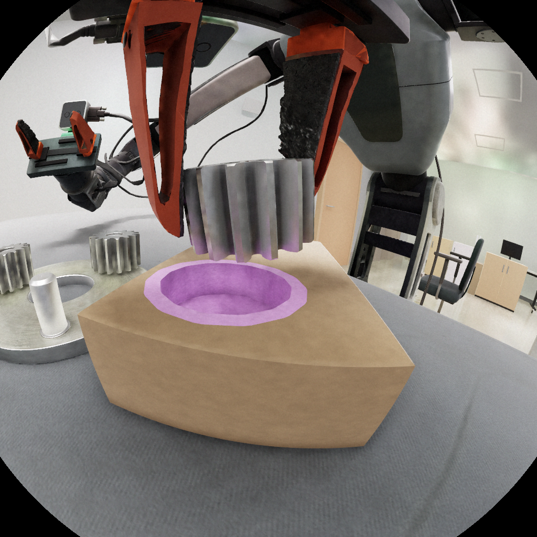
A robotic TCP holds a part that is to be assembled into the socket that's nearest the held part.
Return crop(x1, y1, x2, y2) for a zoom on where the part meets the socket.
crop(90, 70, 370, 350)
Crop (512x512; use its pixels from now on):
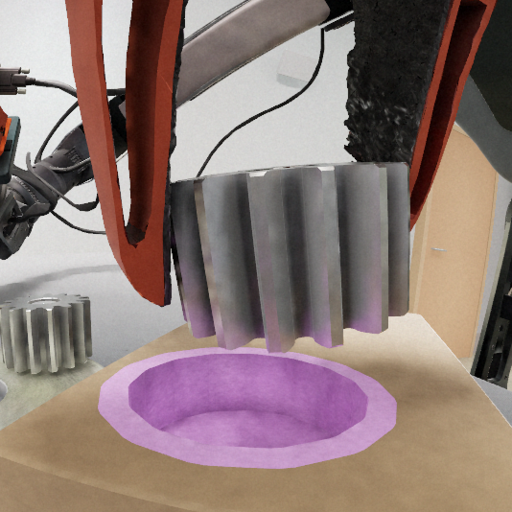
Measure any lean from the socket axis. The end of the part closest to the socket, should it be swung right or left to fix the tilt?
It should be swung left.
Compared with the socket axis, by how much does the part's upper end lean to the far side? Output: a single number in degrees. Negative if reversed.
-10
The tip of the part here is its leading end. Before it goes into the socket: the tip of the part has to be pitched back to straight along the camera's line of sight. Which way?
Toward the lens
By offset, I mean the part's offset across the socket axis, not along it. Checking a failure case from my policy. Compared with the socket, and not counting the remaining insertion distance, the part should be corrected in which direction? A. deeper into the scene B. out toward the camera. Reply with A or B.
B
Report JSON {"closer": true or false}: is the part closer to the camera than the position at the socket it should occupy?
{"closer": false}
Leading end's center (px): (296,303)
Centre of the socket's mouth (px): (248,388)
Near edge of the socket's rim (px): (237,447)
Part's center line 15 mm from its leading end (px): (289,224)
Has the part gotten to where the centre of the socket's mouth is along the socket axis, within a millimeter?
No
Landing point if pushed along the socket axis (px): (289,384)
